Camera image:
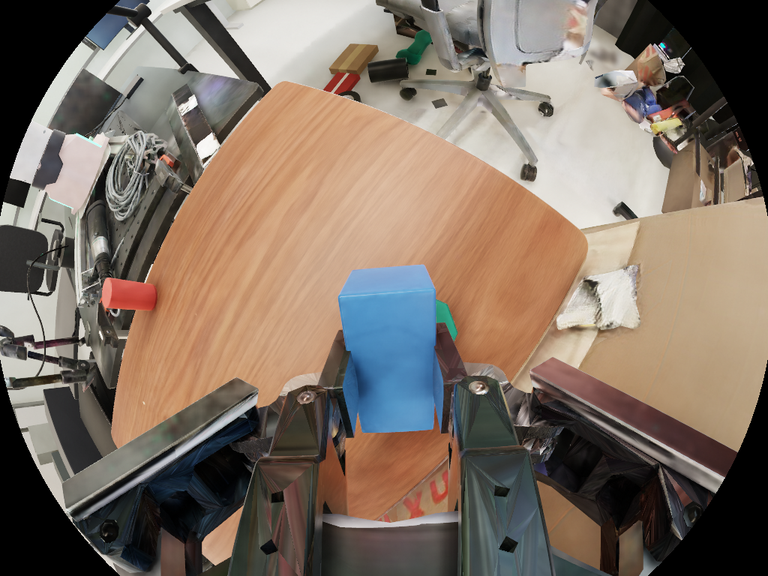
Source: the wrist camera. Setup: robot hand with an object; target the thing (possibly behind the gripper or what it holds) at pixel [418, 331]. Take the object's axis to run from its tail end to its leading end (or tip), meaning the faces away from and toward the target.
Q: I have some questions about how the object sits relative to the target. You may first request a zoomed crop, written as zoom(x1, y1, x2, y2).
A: zoom(280, 240, 480, 440)
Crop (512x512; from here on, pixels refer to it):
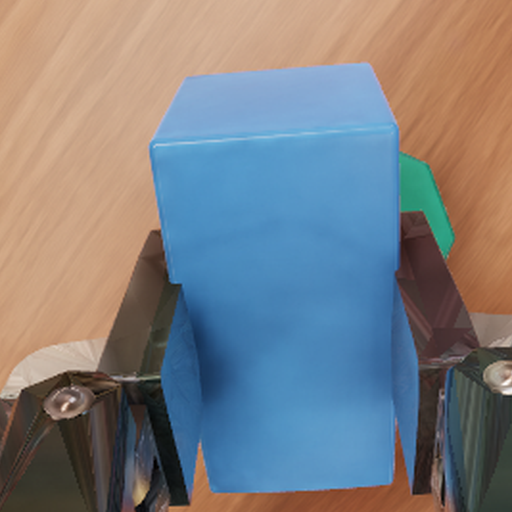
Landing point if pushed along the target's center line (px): (303, 233)
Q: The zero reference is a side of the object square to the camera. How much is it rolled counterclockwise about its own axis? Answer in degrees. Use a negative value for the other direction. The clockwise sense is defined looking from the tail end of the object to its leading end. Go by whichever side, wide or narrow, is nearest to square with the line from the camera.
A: 3
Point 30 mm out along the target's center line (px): (345, 248)
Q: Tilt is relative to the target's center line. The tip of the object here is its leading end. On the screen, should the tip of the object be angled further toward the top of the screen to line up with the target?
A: No
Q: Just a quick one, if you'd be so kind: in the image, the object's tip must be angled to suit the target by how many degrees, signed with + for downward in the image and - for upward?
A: +24°
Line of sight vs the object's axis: 29°
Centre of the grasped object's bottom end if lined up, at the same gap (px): (348, 242)
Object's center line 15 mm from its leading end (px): (290, 288)
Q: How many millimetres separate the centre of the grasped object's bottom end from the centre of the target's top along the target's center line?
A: Can't tell exactly when looking along the axis: about 13 to 28 mm. A look from the side would settle it.
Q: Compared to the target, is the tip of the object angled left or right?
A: Left.
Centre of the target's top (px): (353, 234)
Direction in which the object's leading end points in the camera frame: [0.03, -0.32, 0.95]
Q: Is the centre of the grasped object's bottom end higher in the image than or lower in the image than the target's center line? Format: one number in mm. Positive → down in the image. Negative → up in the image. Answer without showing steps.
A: -0.3
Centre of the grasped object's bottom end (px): (290, 240)
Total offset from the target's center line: 9.8 mm
